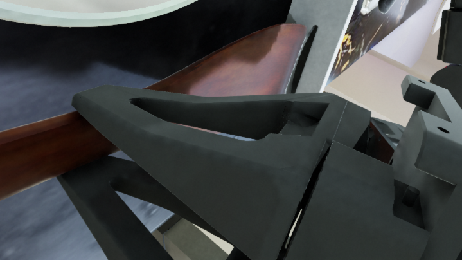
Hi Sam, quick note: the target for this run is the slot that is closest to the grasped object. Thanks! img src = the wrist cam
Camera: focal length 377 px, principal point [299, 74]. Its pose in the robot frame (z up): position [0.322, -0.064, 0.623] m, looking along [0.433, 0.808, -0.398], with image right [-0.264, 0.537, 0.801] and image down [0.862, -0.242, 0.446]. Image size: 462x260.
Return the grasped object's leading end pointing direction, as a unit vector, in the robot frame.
[0.20, 0.96, -0.17]

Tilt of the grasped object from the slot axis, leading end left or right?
right

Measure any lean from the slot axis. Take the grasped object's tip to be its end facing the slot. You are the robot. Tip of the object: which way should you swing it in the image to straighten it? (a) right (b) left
b

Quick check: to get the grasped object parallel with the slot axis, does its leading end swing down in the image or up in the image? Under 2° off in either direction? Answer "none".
up

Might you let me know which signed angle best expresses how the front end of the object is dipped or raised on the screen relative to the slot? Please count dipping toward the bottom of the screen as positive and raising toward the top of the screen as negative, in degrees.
+9°

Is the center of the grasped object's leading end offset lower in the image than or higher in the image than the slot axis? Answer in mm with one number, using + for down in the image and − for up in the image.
-1.4

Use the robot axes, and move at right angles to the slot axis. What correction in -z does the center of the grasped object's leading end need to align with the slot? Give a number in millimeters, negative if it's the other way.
-2.9

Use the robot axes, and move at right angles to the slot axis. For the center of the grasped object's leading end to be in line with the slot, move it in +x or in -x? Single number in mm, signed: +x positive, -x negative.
0.5

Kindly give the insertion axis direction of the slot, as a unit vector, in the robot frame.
[0.09, 0.95, -0.31]

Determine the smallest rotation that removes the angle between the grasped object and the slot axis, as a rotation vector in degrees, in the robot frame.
[-8, 3, 6]

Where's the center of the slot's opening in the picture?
[296, 71]

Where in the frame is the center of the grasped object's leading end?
[292, 69]

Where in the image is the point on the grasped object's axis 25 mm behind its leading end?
[279, 74]

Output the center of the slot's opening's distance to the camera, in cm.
28.5 cm

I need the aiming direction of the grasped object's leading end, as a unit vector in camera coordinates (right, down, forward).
[0.33, -0.14, 0.93]

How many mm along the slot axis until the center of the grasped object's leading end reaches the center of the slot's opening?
1.1 mm

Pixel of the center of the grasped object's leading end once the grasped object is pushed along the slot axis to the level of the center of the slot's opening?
[292, 69]
